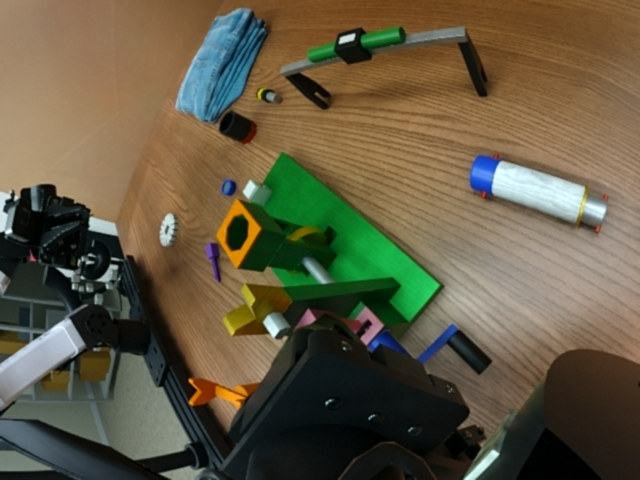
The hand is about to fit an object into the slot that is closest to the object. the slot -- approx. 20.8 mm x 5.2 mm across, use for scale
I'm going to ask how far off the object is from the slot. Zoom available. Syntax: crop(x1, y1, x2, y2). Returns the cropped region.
crop(310, 290, 410, 390)
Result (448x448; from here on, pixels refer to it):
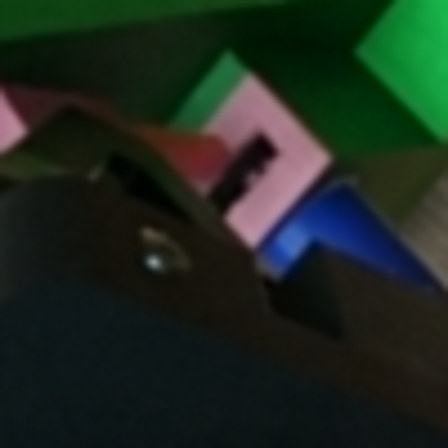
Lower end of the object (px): [197, 190]
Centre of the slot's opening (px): [230, 185]
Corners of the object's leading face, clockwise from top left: [226, 137], [239, 154], [169, 242], [157, 225]
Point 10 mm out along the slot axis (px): [197, 190]
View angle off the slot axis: 31 degrees
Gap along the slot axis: 10.9 mm
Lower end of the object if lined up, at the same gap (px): [194, 190]
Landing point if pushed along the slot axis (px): [232, 186]
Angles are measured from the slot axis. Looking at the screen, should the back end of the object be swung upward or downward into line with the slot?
downward
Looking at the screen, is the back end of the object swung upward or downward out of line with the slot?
upward
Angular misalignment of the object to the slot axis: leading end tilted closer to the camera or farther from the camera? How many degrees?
9 degrees closer
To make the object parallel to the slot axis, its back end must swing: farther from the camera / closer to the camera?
Closer
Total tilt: 12 degrees
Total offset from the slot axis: 0.6 mm
